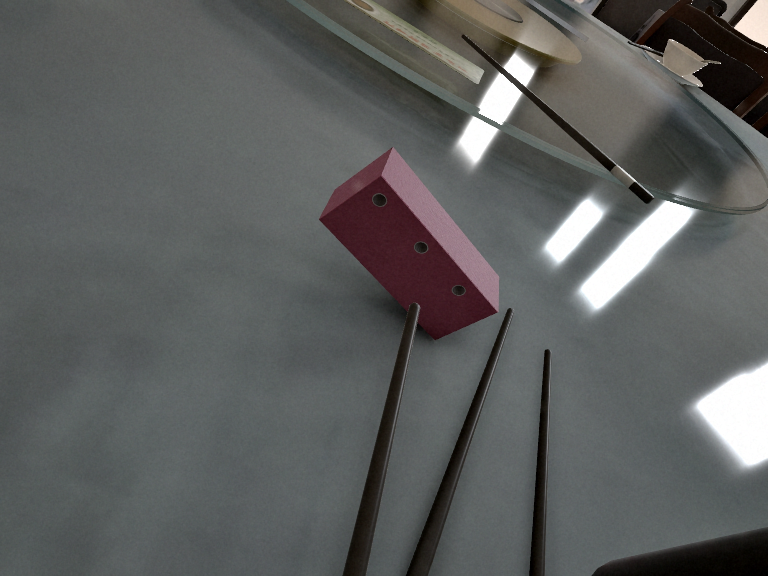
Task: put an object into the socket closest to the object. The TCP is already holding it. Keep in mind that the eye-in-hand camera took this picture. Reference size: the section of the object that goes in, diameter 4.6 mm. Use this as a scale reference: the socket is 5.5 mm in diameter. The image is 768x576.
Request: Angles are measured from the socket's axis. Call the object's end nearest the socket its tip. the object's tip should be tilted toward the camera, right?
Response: no
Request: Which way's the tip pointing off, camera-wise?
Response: Toward the camera.
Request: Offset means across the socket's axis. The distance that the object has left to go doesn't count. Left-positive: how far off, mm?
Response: -2.7 mm
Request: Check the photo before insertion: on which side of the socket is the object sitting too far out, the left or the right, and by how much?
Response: The right, 2.7 mm
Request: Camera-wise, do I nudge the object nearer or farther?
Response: nearer
